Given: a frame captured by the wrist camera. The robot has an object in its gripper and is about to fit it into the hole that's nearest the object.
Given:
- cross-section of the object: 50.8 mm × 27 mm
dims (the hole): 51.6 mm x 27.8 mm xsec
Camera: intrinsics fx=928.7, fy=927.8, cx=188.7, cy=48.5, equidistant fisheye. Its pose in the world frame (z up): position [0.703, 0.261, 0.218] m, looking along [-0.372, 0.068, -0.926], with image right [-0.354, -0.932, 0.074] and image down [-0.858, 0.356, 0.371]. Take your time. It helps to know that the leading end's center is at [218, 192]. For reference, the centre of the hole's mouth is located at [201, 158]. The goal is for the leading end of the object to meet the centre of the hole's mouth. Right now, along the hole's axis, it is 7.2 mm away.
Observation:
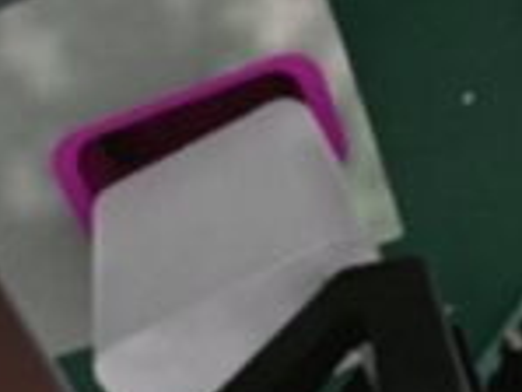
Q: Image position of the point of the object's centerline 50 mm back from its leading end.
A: [251, 347]
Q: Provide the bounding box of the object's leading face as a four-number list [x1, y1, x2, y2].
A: [82, 87, 350, 286]
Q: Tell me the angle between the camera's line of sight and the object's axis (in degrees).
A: 32.2°
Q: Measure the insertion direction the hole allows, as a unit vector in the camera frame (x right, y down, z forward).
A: [-0.07, -0.37, 0.93]
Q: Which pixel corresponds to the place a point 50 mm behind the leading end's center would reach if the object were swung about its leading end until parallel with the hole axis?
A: [249, 344]
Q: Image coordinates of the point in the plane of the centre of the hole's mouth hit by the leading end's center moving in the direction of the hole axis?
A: [215, 176]
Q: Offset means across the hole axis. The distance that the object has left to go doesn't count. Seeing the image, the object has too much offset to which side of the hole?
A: The right
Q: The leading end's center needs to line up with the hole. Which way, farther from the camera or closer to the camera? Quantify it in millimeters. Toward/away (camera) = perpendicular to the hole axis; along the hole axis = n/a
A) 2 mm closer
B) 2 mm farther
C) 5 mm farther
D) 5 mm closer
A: D
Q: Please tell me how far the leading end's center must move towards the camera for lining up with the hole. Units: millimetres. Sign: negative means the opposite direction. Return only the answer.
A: 5
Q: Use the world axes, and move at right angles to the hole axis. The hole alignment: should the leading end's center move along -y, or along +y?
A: +y
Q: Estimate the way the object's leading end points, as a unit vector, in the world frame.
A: [0.02, 0.00, -1.00]
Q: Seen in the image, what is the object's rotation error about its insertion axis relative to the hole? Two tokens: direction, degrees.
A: anticlockwise 8.2
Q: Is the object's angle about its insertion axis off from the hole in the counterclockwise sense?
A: Yes.
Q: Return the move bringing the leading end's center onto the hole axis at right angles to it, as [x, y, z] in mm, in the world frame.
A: [5.3, 1.2, 0.0]
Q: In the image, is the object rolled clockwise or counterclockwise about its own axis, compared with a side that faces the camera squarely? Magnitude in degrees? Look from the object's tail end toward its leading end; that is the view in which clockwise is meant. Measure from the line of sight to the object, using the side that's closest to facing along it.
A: Counterclockwise, 17.8°
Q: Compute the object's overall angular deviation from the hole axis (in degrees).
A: 1.0°
